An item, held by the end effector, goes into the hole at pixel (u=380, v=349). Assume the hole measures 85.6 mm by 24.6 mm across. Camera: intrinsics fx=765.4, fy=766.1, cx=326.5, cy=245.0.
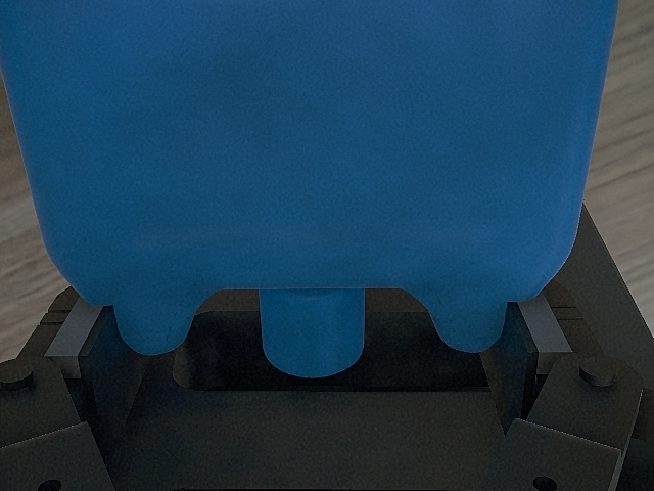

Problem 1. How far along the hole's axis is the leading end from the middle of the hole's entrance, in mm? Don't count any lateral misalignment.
10.0 mm
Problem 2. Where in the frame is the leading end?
(313, 346)
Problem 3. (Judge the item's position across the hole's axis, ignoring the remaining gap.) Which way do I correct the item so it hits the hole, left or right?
right
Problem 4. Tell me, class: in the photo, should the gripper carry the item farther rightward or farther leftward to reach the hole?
It should carry it farther rightward.
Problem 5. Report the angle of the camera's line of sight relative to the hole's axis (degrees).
48°
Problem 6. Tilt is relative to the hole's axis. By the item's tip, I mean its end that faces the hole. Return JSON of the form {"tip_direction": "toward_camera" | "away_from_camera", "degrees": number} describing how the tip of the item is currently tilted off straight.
{"tip_direction": "toward_camera", "degrees": 3}
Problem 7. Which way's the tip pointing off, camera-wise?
Toward the camera.
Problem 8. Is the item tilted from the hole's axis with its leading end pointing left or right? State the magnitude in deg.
right, 1°
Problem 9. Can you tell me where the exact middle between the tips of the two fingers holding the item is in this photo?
(313, 298)
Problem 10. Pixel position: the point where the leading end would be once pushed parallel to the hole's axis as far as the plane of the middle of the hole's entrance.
(313, 384)
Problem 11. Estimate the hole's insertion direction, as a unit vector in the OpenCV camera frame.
[0.00, 0.82, 0.57]
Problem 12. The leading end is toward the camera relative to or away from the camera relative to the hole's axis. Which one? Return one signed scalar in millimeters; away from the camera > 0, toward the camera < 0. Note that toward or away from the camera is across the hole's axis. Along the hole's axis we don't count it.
-10.8
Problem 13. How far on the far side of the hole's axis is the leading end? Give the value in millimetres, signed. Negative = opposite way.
-10.8
